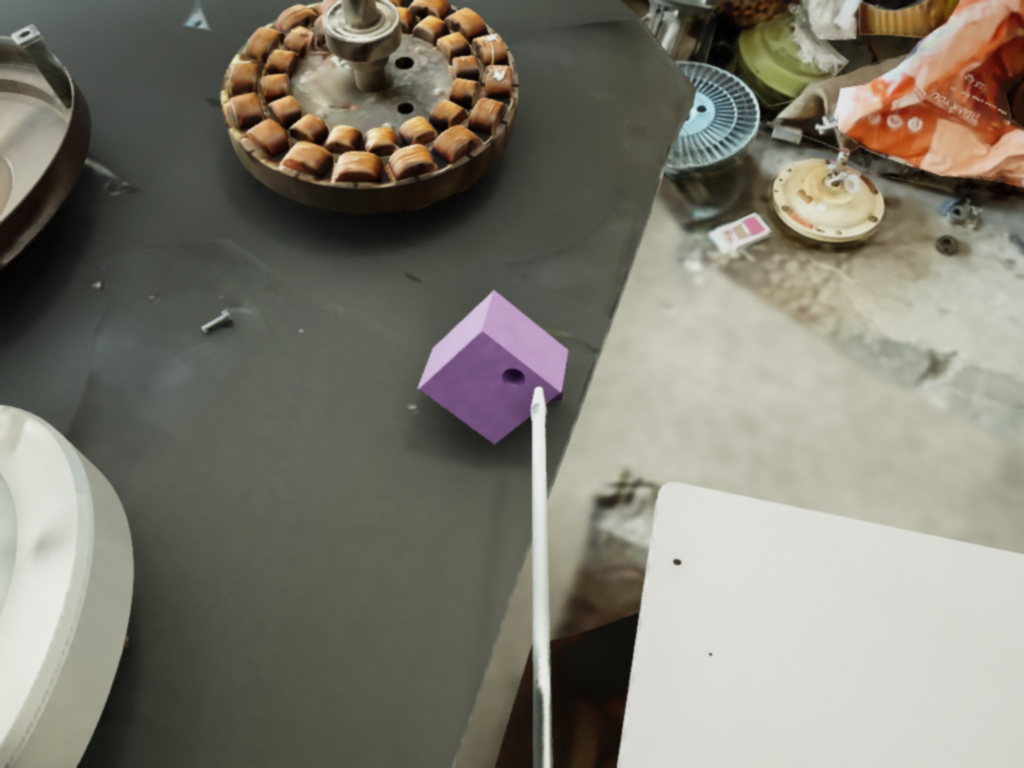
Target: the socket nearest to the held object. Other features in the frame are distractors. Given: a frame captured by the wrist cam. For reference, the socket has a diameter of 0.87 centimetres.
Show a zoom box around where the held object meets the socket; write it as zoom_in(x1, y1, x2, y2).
zoom_in(470, 310, 620, 460)
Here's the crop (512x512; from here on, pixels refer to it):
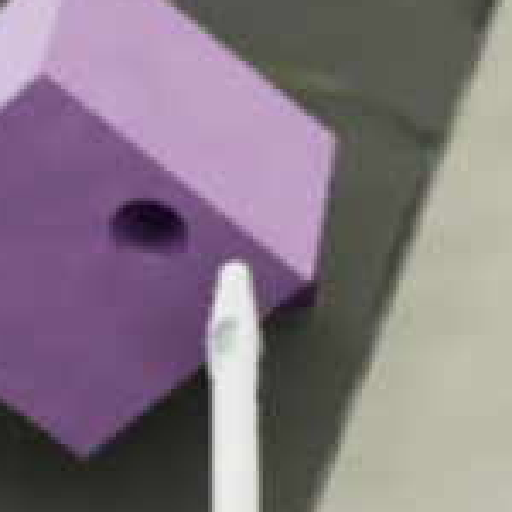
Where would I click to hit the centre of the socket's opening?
[148, 231]
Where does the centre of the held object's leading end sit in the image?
[234, 272]
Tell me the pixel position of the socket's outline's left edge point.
[109, 222]
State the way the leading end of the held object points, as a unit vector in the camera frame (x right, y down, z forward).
[0.02, -0.61, 0.79]
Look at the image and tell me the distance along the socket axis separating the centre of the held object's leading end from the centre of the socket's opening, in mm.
9
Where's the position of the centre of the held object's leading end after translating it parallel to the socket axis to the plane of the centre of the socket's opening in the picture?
[244, 222]
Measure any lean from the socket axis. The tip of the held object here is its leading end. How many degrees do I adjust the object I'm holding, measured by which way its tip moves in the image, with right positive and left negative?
7°
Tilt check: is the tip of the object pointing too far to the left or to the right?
left
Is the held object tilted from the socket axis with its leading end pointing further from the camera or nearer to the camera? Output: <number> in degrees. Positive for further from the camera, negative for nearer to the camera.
+2
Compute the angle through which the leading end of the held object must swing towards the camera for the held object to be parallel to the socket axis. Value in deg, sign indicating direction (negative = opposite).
+2
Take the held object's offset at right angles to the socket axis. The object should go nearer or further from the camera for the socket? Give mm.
Further, 4 mm.
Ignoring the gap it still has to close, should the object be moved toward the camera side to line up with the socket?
No
